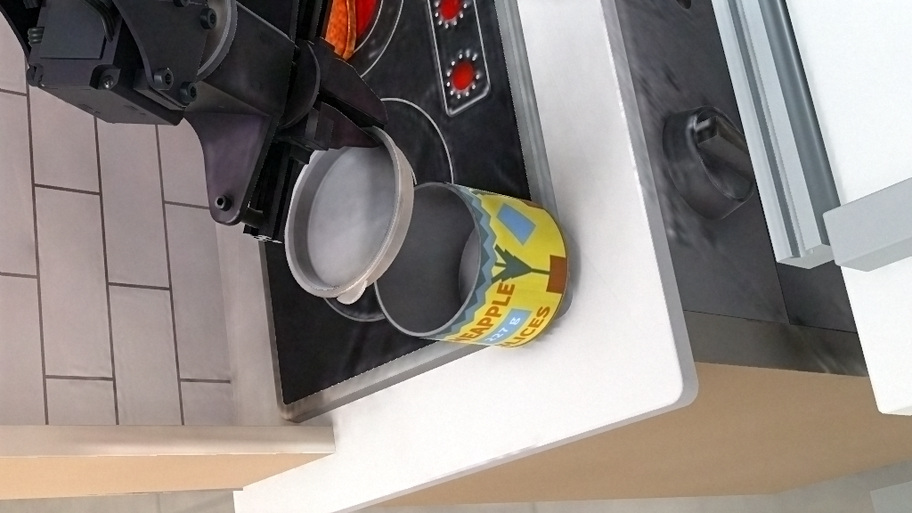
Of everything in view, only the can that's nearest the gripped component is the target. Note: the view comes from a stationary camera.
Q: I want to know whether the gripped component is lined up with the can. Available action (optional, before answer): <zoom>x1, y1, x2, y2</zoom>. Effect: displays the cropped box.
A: <zoom>250, 60, 600, 410</zoom>
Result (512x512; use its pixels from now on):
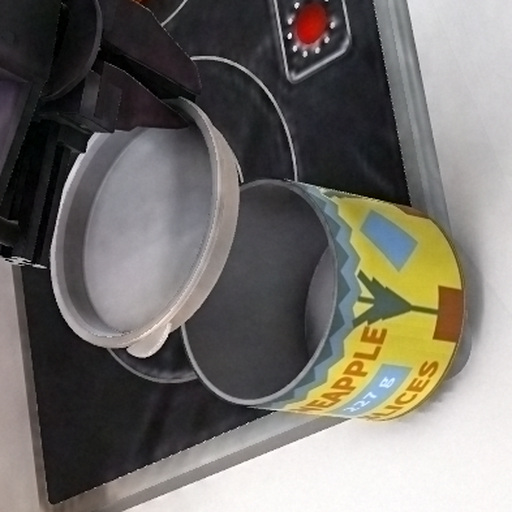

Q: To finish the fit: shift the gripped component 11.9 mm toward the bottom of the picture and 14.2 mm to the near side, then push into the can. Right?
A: No. That move goes the wrong way. Swing the gripped component's rear end 6.4° toward the bottom of the picture and 2.6° to the near side, pivoting on its leading end. Shift the gripped component 11.9 mm toward the bottom of the picture and 14.2 mm to the far side. Then push it straight in.
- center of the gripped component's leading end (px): (160, 228)
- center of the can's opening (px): (254, 291)
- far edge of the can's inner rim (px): (184, 278)
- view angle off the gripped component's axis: 53.0°
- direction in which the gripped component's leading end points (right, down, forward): [0.71, 0.23, 0.66]
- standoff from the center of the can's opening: 48.5 mm
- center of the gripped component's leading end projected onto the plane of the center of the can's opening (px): (298, 254)
